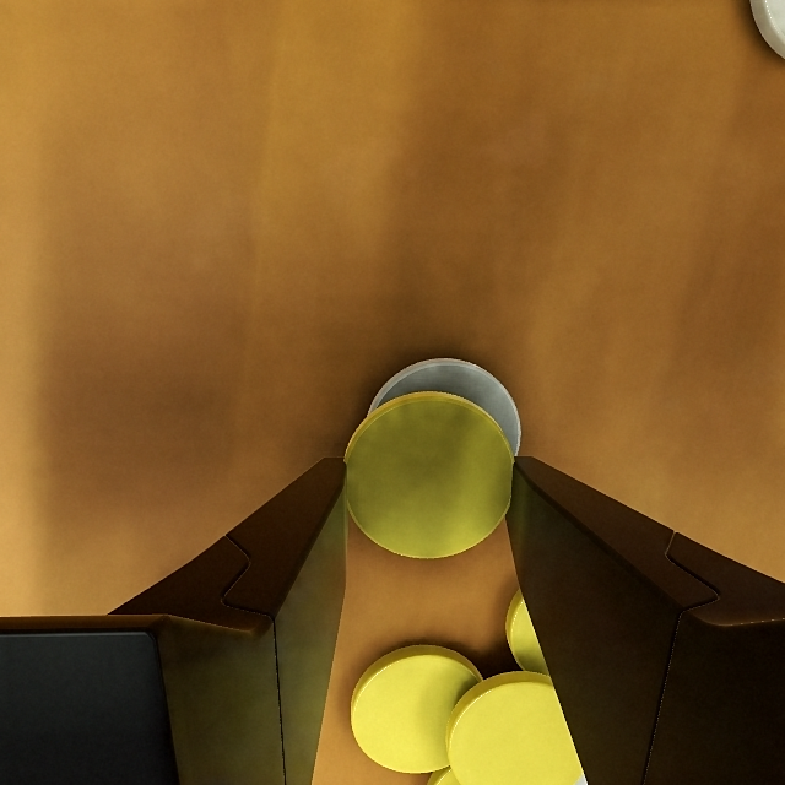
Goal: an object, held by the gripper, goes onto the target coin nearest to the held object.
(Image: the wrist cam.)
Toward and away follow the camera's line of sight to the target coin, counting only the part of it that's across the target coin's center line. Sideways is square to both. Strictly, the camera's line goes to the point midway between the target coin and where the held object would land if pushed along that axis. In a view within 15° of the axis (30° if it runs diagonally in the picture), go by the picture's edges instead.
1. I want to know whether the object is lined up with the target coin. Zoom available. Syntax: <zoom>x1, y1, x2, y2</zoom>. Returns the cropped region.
<zoom>230, 250, 630, 650</zoom>
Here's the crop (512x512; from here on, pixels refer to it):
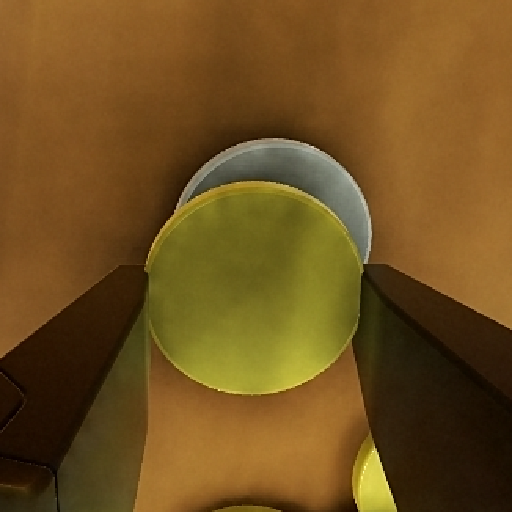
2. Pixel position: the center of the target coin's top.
(273, 242)
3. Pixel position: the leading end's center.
(252, 284)
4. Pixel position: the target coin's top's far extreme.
(310, 327)
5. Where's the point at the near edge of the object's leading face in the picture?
(208, 189)
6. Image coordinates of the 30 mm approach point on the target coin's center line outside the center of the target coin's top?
(320, 332)
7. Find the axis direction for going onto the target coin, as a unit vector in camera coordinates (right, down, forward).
[-0.09, -0.24, 0.97]
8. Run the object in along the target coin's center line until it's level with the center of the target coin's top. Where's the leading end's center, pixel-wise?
(243, 262)
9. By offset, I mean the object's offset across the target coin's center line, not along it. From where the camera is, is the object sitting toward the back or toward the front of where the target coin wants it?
back
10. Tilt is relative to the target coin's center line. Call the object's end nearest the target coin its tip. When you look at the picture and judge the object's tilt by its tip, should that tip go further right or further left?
The tip should go further left.
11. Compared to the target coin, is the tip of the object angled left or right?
Right.
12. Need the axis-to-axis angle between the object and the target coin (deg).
4 deg
